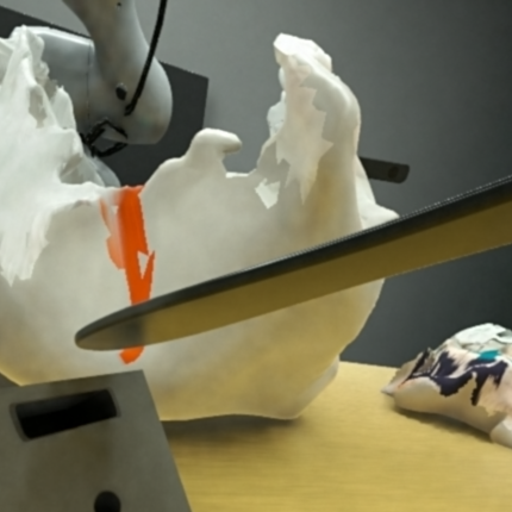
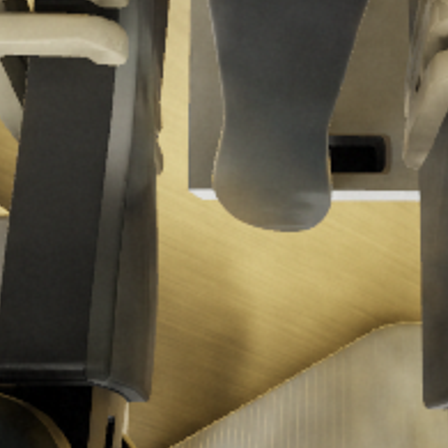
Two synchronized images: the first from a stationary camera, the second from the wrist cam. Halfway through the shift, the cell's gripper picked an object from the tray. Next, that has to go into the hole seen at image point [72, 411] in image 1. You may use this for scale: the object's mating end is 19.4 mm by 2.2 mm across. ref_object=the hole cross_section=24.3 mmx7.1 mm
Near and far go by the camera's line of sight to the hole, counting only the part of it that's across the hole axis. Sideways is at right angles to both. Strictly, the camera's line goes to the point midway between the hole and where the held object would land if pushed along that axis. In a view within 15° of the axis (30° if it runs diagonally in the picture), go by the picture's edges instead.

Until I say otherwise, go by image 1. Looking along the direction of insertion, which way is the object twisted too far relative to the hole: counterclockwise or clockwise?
clockwise

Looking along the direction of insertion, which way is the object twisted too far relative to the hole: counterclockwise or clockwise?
clockwise

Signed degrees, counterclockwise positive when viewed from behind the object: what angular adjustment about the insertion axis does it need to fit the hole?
+9

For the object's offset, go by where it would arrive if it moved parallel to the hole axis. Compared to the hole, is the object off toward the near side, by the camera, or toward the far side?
Toward the far side, 13.8 mm.

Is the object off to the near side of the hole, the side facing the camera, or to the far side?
far

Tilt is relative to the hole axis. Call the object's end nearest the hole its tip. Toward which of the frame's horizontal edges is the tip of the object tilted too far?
Toward the top edge

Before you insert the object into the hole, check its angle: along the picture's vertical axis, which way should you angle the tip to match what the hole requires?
Down

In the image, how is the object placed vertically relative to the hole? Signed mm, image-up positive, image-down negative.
+10.3 mm

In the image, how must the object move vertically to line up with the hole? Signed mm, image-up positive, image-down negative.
-10.3 mm
